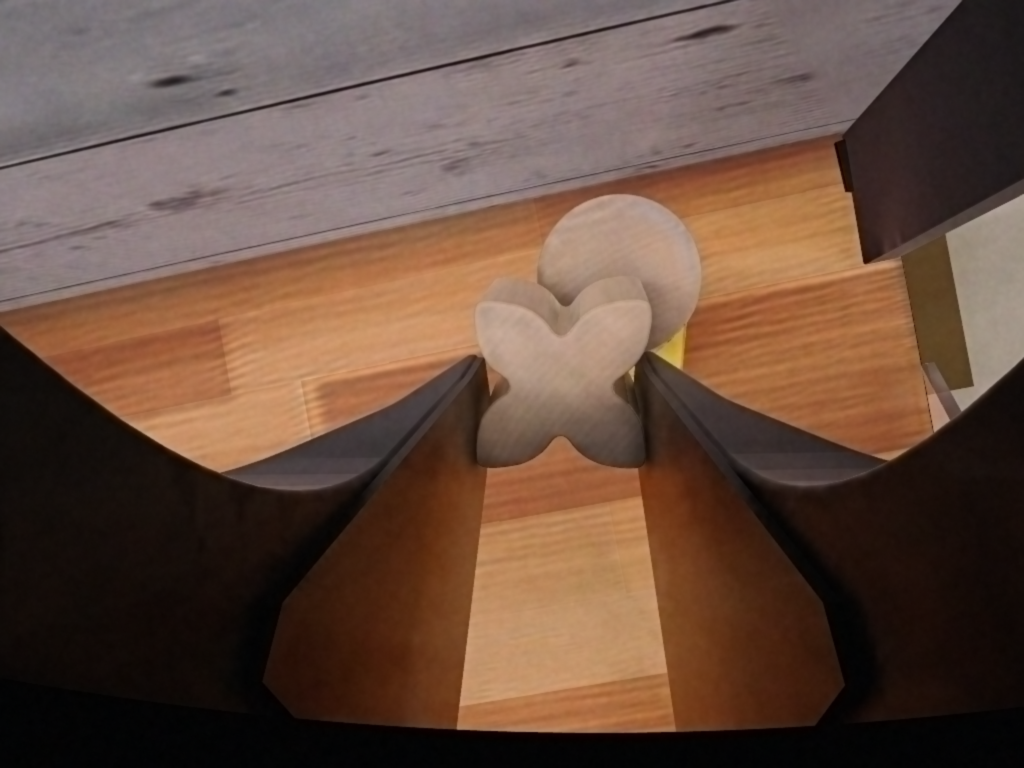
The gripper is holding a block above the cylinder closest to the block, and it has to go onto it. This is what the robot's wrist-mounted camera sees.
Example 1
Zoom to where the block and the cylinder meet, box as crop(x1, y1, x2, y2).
crop(280, 90, 820, 630)
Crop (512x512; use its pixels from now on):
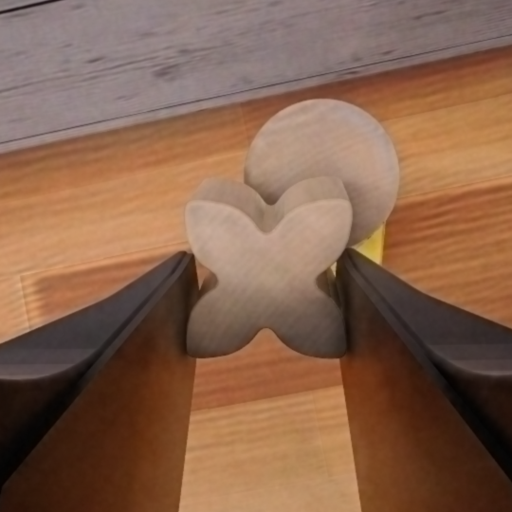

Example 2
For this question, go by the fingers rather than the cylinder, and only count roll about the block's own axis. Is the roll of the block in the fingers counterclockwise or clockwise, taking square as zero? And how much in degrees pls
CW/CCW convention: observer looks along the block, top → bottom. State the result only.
Clockwise, 1°

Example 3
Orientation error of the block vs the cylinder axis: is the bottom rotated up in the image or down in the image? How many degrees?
Up, 16°

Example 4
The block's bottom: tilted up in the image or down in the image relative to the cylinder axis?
Up

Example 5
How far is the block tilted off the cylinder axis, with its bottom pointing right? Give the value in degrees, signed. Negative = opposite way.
-1

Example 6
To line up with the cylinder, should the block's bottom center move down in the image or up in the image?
Up

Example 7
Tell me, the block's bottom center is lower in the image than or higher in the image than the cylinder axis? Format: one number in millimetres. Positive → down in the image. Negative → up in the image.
12.9

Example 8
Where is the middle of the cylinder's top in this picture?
(321, 175)

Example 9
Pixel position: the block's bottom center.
(270, 245)

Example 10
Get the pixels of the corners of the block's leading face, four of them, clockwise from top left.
(198, 177), (342, 175), (340, 312), (202, 311)

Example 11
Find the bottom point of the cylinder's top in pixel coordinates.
(321, 254)

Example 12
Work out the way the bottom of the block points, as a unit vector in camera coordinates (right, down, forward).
[0.09, -0.25, 0.96]

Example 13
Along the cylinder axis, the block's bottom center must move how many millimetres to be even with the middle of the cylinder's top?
Can't tell exactly when looking along the axis: roughly 0 to 10 mm. A look from the side would help.

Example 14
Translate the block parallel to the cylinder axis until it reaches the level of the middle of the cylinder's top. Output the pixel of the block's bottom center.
(271, 247)

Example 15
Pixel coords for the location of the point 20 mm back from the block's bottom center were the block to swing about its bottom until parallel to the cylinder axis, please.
(265, 236)

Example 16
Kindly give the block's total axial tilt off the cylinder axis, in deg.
16°
